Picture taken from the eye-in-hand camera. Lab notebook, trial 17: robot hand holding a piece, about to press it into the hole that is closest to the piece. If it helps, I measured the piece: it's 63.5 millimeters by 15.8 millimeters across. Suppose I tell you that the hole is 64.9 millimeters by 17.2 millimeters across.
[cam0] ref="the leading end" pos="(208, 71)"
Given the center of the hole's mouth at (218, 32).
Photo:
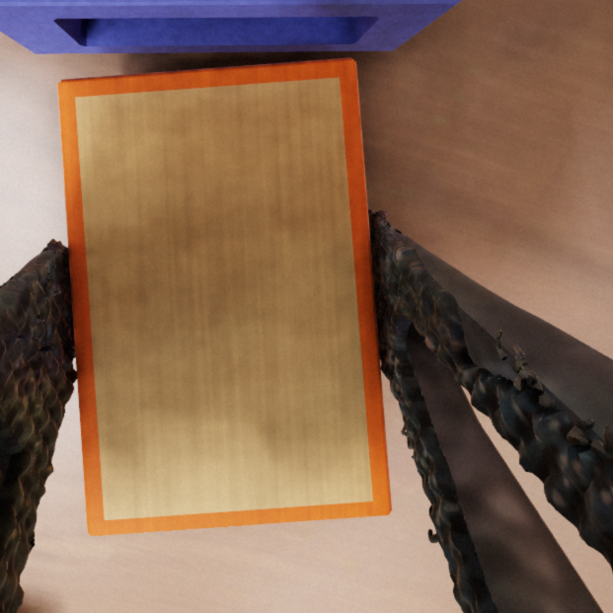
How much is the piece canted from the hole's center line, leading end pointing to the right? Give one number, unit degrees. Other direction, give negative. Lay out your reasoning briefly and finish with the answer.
Leading end at (208, 71)
50 mm back along its center line: (224, 291)
If it were straight, that would be at (210, 305)
The difference has a component of 14.9 px to the right
At about 4.61 px/mm, that's 14.9 / 4.61 = 3.2 mm
Its tail end leans asin(3.2 / 50) = 4° that way, so its leading end points to the left
Answer: -4
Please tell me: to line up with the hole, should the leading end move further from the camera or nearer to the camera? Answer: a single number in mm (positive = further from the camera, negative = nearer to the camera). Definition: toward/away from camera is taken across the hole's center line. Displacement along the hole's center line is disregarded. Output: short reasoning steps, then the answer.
Leading end at (208, 71), hole at (218, 32)
Gap along the axis ≈ 7.2 mm
Pushed straight in, it lands at (208, 41)
Its miss has a component of 8.9 px further from the camera
Scale that way ≈ 1.51 px/mm
Offset = 8.9 / 1.51 = 5.9 mm
Answer: -5.9
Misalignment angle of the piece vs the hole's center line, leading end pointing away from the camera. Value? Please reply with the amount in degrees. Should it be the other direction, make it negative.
-8
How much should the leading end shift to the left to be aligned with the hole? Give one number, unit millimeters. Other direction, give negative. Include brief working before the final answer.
Leading end at (208, 71), hole at (218, 32)
Gap along the axis ≈ 7.2 mm
Pushed straight in, it lands at (208, 41)
Its miss has a component of 10.7 px to the left
Scale that way ≈ 4.46 px/mm
Offset = 10.7 / 4.46 = 2.4 mm
Answer: -2.4
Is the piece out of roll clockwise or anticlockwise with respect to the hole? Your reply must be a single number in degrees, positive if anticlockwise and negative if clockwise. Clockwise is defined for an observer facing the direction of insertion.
2
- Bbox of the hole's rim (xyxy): [50, 16, 381, 46]
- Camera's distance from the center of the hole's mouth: 8.9 cm
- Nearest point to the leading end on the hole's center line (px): (219, 64)
